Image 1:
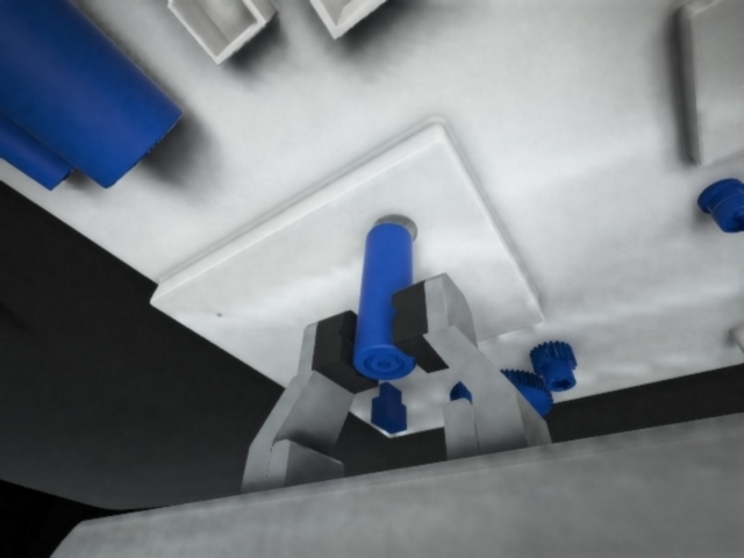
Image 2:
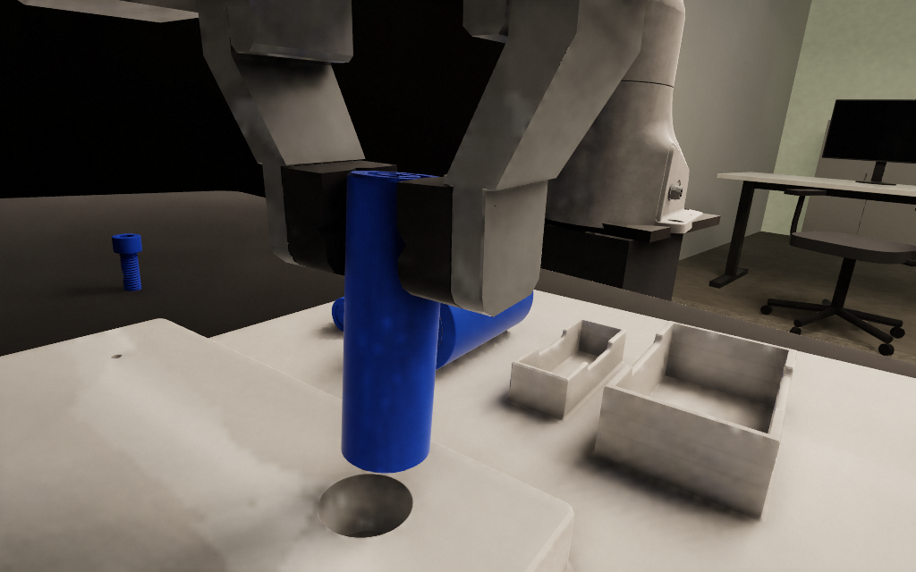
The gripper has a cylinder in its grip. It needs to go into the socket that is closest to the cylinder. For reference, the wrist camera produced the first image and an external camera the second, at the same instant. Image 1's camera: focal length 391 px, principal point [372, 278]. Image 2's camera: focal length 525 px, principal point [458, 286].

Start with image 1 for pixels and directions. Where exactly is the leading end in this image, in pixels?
[389, 241]
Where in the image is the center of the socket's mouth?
[394, 233]
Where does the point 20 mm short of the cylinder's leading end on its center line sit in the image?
[387, 282]
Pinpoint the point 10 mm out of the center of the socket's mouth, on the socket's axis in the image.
[394, 251]
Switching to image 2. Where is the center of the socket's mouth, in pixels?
[365, 502]
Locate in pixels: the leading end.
[385, 448]
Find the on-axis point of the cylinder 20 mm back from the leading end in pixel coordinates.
[390, 346]
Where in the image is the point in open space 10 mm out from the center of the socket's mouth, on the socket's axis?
[366, 454]
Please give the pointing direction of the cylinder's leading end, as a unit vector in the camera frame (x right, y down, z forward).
[-0.08, 0.96, 0.26]
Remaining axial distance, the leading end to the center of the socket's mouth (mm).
9.3 mm
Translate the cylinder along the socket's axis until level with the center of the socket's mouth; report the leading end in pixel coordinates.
[385, 491]
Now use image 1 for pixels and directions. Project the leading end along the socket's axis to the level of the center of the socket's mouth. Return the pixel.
[389, 224]
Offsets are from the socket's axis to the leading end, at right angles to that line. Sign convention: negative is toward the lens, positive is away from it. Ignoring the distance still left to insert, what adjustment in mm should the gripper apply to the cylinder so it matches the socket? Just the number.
4.1
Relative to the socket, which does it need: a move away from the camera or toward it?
away
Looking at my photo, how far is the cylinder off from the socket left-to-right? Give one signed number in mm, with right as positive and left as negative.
-1.9 mm
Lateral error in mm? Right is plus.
-1.9 mm
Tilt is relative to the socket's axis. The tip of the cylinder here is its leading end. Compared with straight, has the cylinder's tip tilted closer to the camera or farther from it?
Farther from the camera.
